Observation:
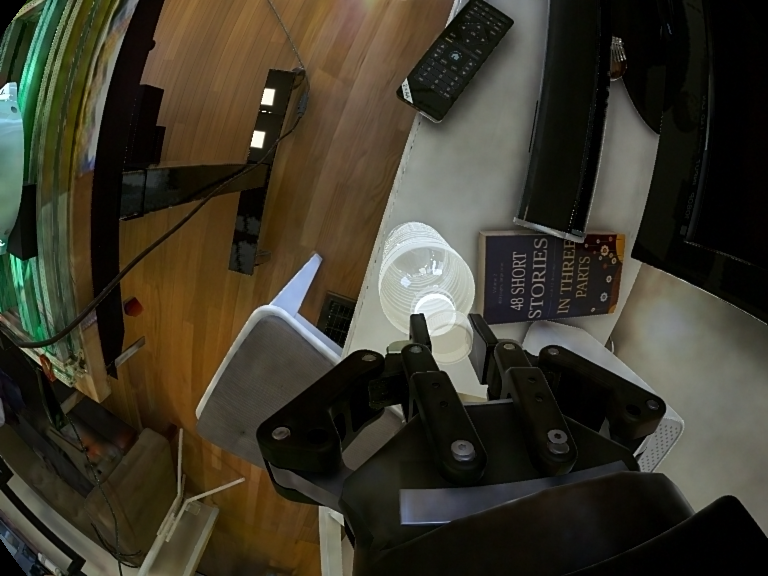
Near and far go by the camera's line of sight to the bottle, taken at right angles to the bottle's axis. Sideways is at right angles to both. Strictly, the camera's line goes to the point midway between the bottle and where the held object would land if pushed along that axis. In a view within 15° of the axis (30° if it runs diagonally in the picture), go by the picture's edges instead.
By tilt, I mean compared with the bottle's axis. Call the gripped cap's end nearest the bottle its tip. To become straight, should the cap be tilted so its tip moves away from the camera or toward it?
It should be tilted so its tip moves away from the camera.
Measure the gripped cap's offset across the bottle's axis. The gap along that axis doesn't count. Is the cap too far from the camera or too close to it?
Too far from the camera, by 8.6 mm.
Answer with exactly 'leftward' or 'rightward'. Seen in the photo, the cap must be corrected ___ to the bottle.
leftward
